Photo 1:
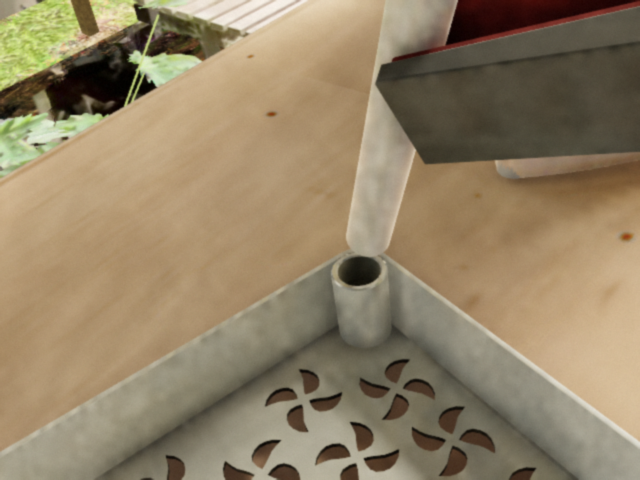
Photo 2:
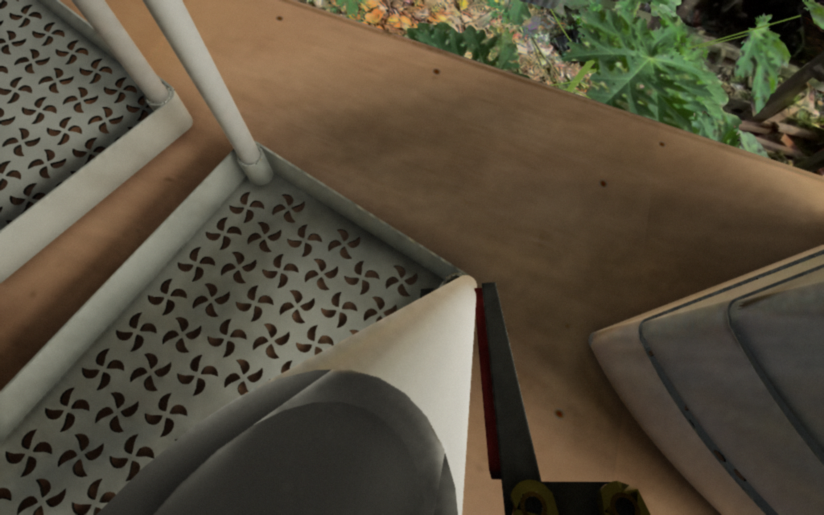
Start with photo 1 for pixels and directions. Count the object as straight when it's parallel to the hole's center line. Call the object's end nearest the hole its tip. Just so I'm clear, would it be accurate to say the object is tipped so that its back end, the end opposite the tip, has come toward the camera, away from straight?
Yes

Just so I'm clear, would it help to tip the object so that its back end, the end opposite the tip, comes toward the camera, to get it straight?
No

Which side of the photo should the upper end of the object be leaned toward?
The left.

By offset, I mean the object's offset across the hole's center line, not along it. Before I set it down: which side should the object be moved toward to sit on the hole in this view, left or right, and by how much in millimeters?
Left, 3.4 millimeters

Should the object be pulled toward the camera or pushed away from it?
pulled

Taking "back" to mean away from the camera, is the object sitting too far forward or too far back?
too far back

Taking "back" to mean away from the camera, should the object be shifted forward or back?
forward
